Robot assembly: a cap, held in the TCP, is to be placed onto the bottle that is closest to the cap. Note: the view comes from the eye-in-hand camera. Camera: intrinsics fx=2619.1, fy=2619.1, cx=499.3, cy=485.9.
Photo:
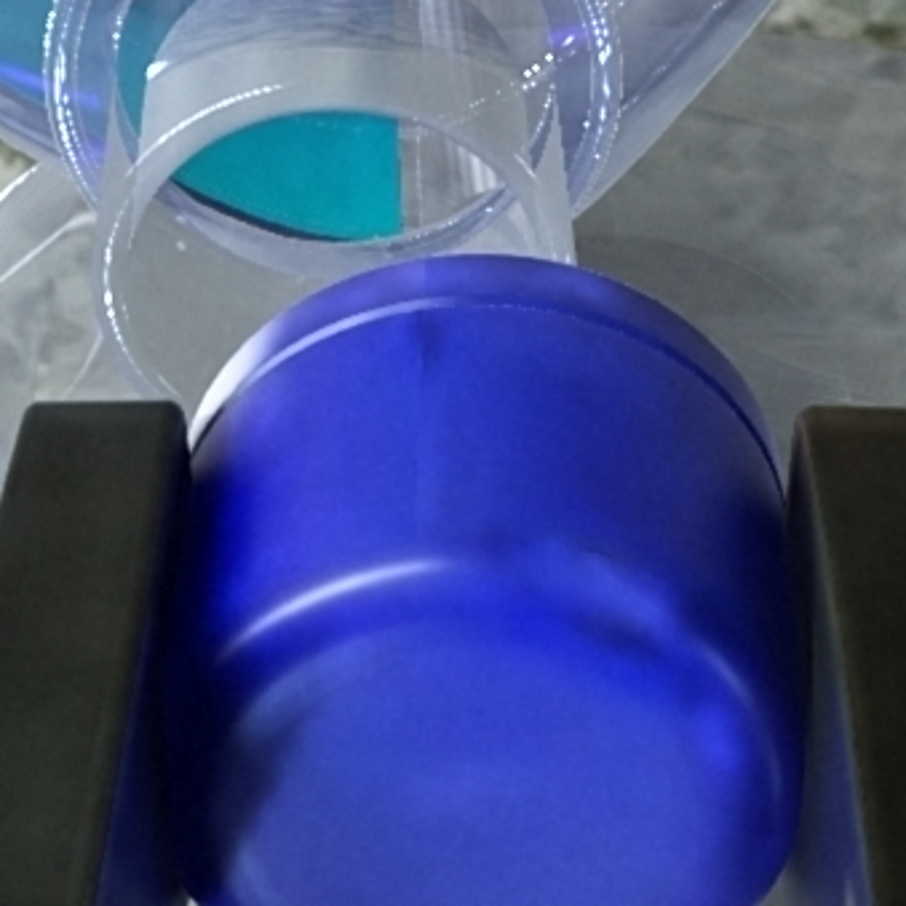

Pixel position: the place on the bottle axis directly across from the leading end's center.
x=335, y=402
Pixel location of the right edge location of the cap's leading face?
x=782, y=507
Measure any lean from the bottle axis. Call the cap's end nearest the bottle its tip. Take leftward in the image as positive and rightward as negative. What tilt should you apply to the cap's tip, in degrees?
2.9°
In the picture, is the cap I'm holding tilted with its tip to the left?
No
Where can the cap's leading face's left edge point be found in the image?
x=180, y=509
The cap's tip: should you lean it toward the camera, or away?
toward
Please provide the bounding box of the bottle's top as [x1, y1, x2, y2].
[89, 80, 577, 474]
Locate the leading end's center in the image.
x=481, y=508
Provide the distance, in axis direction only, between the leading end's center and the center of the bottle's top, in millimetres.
9
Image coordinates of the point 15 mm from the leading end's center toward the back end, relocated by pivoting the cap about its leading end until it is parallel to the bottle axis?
x=494, y=717
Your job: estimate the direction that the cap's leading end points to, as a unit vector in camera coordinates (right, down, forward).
[0.00, -0.59, 0.81]
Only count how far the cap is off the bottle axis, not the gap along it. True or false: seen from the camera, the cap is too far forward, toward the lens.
False
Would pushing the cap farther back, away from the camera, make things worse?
Yes
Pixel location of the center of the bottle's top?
x=335, y=288
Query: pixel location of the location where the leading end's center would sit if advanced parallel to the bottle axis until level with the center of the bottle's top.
x=473, y=393
